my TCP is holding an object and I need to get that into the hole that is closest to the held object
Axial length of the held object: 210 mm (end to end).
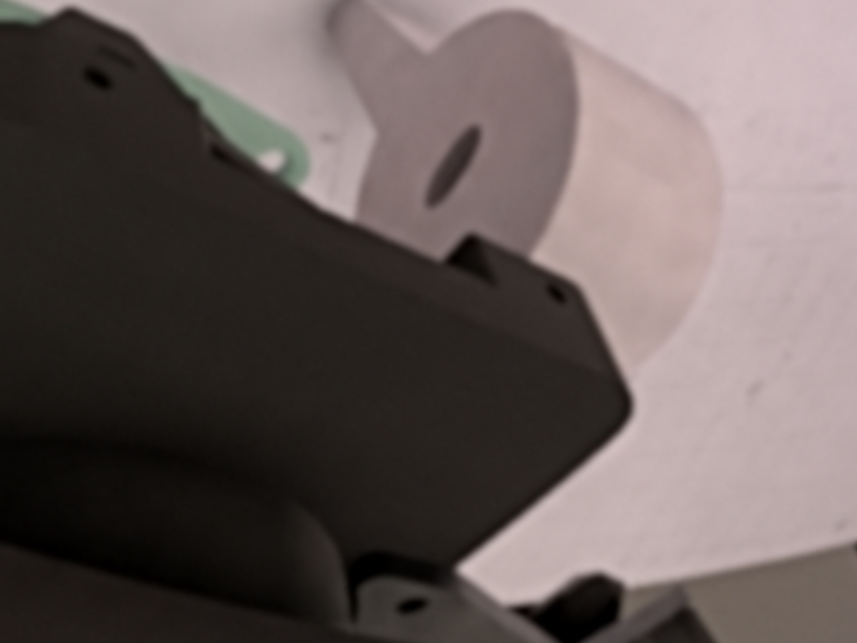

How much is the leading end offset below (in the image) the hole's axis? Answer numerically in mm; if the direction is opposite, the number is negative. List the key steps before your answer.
Leading end at (306, 177), hole at (452, 166)
Gap along the axis ≈ 29.3 mm
Pushed straight in, it lands at (427, 228)
Its miss has a component of 66.4 px down in the image
Scale that way ≈ 5.08 px/mm
Offset = 66.4 / 5.08 = 13.1 mm
So: 13.1

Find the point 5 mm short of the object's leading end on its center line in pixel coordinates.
(283, 168)

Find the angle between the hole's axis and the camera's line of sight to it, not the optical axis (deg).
56°
